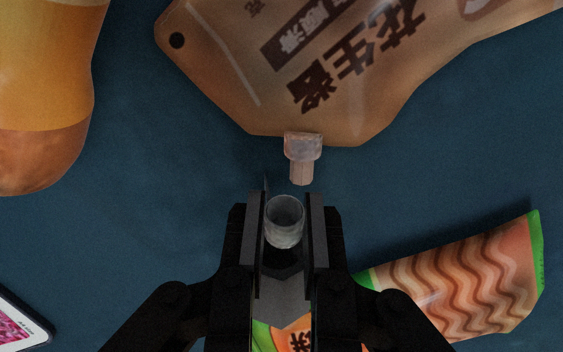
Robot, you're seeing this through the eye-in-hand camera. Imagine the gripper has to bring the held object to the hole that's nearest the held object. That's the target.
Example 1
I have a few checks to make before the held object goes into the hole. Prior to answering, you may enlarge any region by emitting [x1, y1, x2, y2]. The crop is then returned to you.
[210, 160, 340, 290]
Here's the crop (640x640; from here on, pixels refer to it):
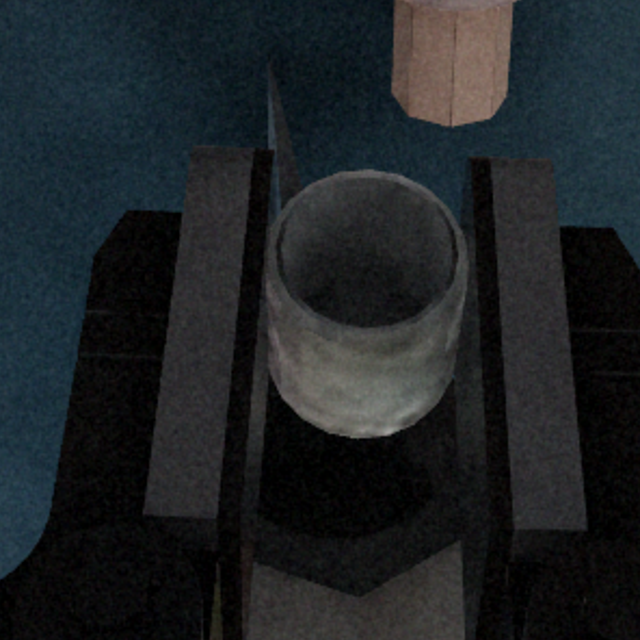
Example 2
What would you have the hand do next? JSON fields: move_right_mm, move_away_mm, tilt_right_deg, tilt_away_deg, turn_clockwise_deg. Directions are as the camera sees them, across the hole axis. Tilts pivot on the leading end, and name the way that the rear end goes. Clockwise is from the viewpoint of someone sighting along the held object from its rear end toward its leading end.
{"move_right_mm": -2.0, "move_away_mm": -4.7, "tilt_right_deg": 0, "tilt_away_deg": 22, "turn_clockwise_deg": 0}
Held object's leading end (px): (361, 357)
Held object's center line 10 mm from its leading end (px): (364, 304)
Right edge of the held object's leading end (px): (454, 360)
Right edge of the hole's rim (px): (443, 460)
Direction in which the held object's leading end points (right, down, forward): [-0.02, 0.56, 0.83]
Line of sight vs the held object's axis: 25.9°
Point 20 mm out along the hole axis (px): (340, 281)
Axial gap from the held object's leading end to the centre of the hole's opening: 7.6 mm
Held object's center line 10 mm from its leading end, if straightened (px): (363, 268)
